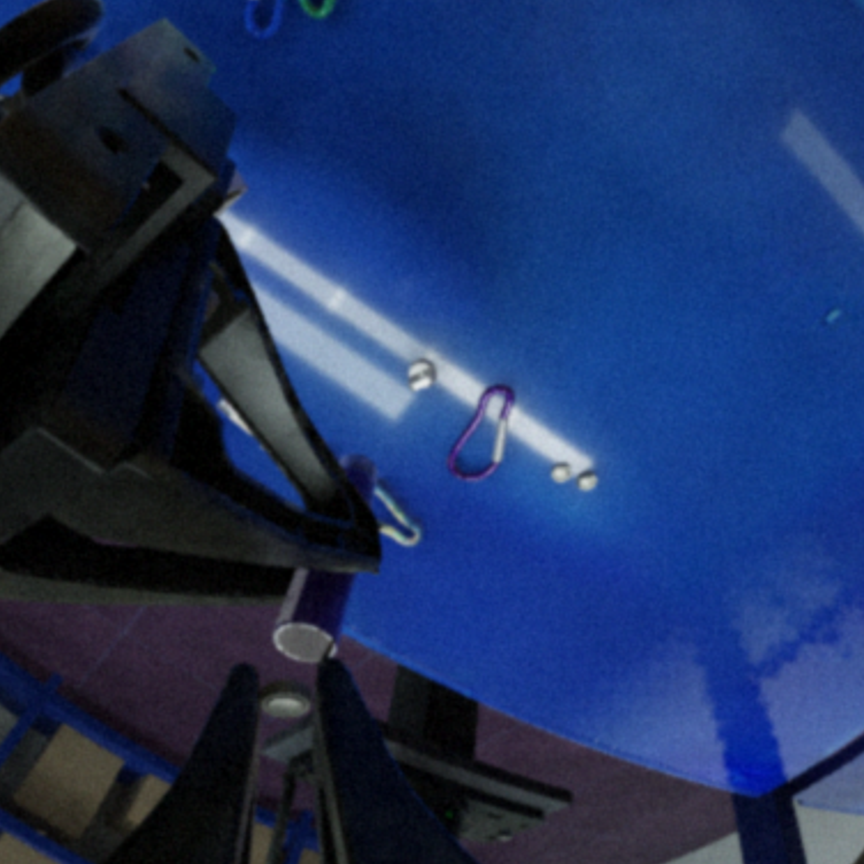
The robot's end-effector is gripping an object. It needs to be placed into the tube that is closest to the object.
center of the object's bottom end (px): (285, 692)
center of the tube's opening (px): (304, 643)
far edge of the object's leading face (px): (282, 705)
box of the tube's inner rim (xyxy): [277, 625, 331, 659]
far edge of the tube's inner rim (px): (299, 657)
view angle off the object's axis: 55°
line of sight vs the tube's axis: 54°
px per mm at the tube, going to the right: 5.2
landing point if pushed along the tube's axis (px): (304, 638)
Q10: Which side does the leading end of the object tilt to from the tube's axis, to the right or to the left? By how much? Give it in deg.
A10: 14° left
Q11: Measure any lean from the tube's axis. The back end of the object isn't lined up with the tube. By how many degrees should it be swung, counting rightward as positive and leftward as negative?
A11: -14°
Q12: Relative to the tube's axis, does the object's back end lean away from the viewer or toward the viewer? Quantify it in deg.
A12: 4° toward
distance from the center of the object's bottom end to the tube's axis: 1.5 mm
